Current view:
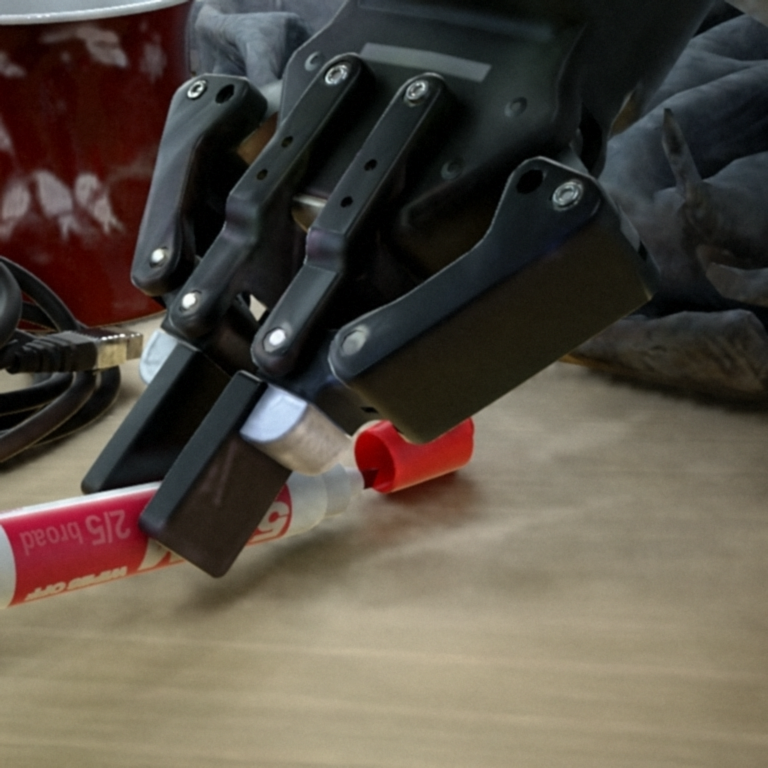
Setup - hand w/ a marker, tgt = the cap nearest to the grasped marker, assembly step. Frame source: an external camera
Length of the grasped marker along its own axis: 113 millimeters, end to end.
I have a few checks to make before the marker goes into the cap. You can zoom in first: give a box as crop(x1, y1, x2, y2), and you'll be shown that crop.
crop(280, 380, 480, 580)
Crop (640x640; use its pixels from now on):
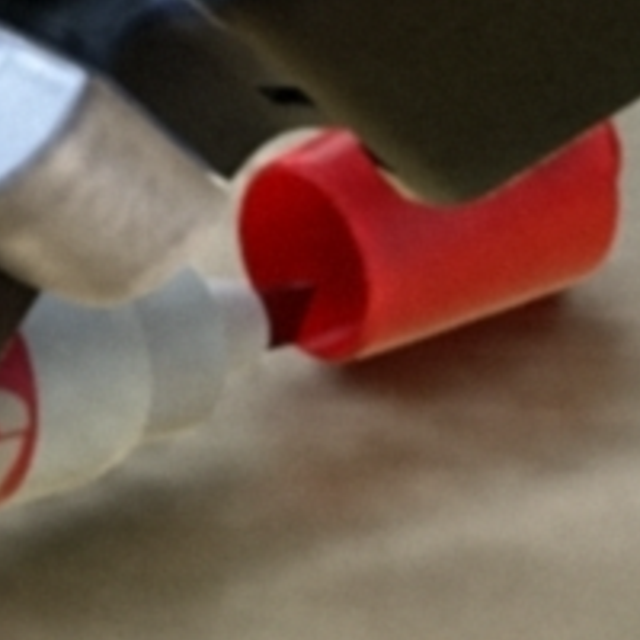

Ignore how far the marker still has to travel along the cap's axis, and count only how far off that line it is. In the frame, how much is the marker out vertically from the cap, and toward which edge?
2 mm, toward the bottom edge

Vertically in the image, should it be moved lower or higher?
Higher

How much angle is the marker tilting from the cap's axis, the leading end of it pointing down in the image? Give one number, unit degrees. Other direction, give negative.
+9

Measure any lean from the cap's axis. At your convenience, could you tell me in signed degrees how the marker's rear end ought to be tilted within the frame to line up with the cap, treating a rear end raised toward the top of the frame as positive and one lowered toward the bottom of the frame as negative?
-9°

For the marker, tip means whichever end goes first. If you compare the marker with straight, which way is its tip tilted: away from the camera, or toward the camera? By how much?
Away from the camera, 4 degrees

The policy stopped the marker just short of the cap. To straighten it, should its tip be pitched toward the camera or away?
Its tip should be pitched toward the camera.

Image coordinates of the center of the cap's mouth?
[305, 262]

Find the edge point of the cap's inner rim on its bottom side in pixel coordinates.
[343, 351]

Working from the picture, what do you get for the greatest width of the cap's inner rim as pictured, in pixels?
193 px

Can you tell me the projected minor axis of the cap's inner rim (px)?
114 px

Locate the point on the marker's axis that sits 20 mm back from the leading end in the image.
[88, 346]

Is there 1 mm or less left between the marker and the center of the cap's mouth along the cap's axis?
yes

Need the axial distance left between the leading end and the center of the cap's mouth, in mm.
1 mm

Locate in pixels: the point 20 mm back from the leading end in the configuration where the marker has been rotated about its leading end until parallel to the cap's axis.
[91, 392]

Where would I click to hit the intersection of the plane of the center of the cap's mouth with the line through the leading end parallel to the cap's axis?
[316, 294]
